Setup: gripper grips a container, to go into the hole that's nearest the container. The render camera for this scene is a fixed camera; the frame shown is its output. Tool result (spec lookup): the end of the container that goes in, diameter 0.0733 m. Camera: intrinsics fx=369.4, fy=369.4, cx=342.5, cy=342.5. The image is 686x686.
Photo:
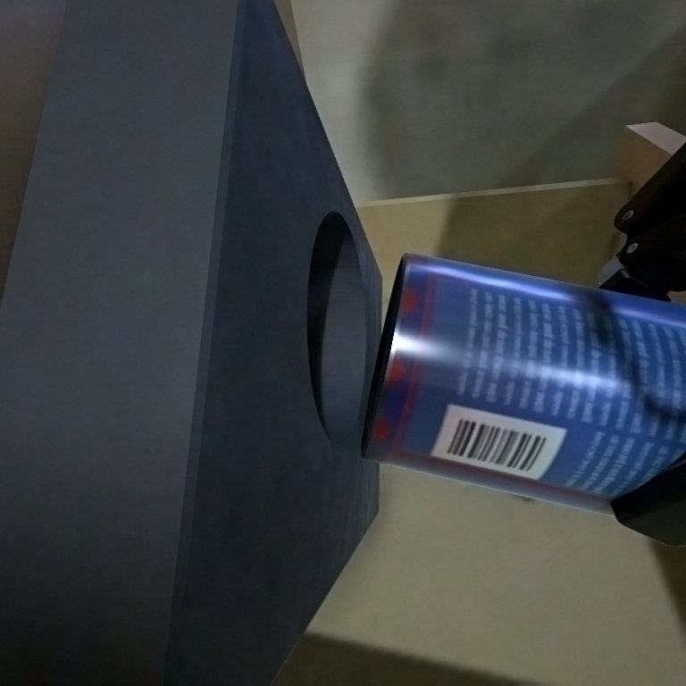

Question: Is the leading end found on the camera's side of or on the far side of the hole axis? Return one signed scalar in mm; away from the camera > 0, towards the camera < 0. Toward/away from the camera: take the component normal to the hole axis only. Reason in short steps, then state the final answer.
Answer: Leading end at (380, 354), hole at (344, 329)
Gap along the axis ≈ 10.6 mm
Pushed straight in, it lands at (352, 354)
Its miss has a component of 6.9 px away from the camera
Scale that way ≈ 0.65 px/mm
Offset = 6.9 / 0.65 = 10.6 mm
Answer: 10.6

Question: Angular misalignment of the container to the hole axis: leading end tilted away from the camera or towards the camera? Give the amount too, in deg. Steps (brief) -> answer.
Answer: If it were straight, the container would be seen about 82° from end-on
It's seen about 92° from end-on
Its back end leans 92 - 82 = 10° away from the camera, so its leading end points towards the camera
Answer: Towards, 10°

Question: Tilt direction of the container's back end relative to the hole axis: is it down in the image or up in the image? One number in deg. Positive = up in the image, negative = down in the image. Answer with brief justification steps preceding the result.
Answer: Leading end at (380, 354)
50 mm back along its center line: (520, 383)
If it were straight, that would be at (533, 353)
The difference has a component of 32.3 px down in the image
At about 2.95 px/mm, that's 32.3 / 2.95 = 10.9 mm
Its back end leans asin(10.9 / 50) = 13° that way, so its leading end points up in the image
Answer: -13
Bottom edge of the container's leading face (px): (359, 453)
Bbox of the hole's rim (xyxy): [307, 211, 365, 445]
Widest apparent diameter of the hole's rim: 234 px
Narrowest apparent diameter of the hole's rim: 58 px
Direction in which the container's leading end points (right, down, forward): [-0.98, -0.21, 0.07]
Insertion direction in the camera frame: [-0.97, 0.01, 0.24]
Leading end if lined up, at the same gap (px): (375, 329)
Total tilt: 16°
